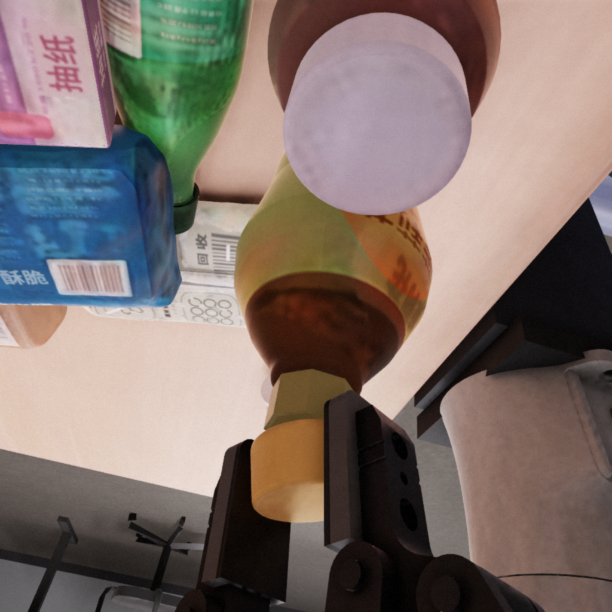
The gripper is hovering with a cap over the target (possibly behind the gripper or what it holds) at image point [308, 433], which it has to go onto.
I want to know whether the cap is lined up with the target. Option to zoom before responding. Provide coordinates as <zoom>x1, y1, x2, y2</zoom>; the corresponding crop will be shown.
<zoom>250, 380, 440, 570</zoom>
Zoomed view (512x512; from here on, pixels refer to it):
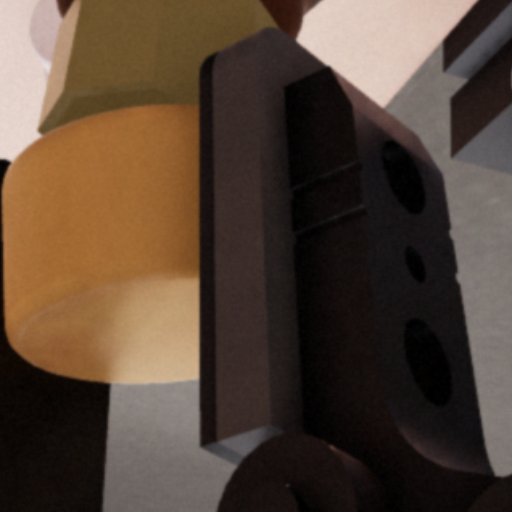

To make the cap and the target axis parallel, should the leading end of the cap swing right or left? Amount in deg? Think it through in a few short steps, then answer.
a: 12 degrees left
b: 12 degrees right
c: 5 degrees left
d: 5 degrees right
Leading end at [154, 172]
10 mm back along its center line: [161, 269]
If it were straight, that would be at [141, 268]
The difference has a component of 20.9 px right
At about 10.32 px/mm, that's 20.9 / 10.32 = 2.0 mm
Its back end leans asin(2.0 / 10) = 12° that way, so its leading end points left
Answer: b

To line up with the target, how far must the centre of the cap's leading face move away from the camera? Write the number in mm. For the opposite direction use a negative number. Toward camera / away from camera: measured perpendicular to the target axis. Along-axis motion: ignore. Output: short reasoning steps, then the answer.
Leading end at [154, 172], target at [158, 143]
Gap along the axis ≈ 3.4 mm
Pushed straight on, it lands at [159, 141]
Its miss has a component of 1.5 px toward the camera
Scale that way ≈ 4.42 px/mm
Offset = 1.5 / 4.42 = 0.3 mm
Answer: 0.3
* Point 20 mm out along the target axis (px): [130, 338]
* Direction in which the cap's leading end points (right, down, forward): [-0.07, -0.75, 0.66]
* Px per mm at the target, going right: 9.6
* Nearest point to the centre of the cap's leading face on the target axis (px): [154, 174]
